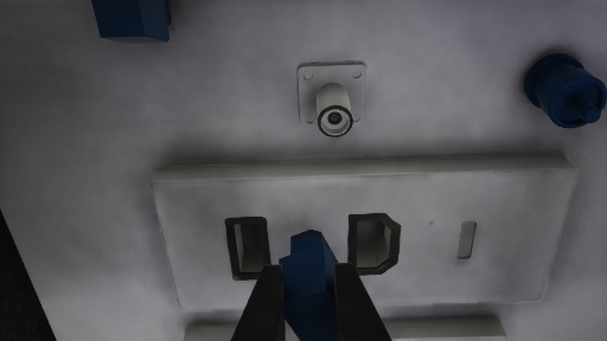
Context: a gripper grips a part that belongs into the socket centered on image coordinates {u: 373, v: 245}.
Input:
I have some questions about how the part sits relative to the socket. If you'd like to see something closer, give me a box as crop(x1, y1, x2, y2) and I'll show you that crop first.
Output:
crop(160, 71, 430, 341)
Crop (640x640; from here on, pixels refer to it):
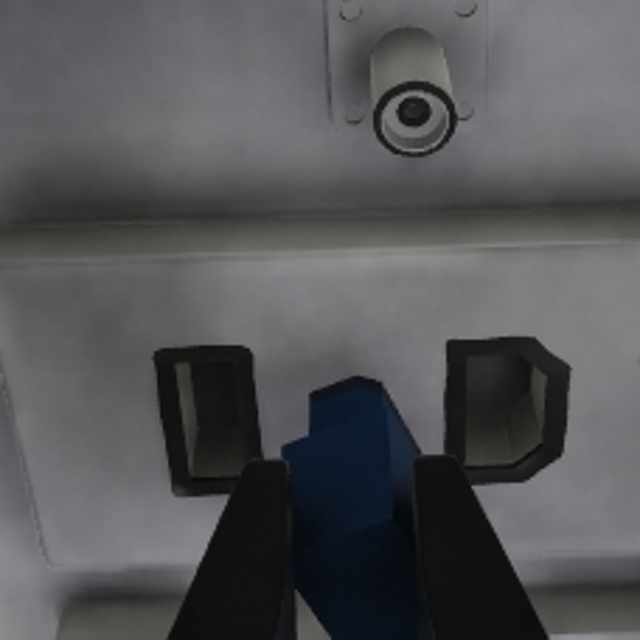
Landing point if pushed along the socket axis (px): (370, 373)
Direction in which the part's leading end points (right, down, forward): [-0.01, -0.52, 0.86]
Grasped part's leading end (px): (372, 432)
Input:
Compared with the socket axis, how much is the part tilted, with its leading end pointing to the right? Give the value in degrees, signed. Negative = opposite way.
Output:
-1
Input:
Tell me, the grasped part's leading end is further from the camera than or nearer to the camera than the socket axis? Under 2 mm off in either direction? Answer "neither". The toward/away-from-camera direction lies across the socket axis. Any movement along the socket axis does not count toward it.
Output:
Nearer
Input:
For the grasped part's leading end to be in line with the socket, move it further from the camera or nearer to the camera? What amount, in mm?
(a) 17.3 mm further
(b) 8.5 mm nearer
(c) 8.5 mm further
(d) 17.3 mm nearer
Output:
c
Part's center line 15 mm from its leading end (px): (376, 527)
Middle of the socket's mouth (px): (505, 414)
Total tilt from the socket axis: 1°
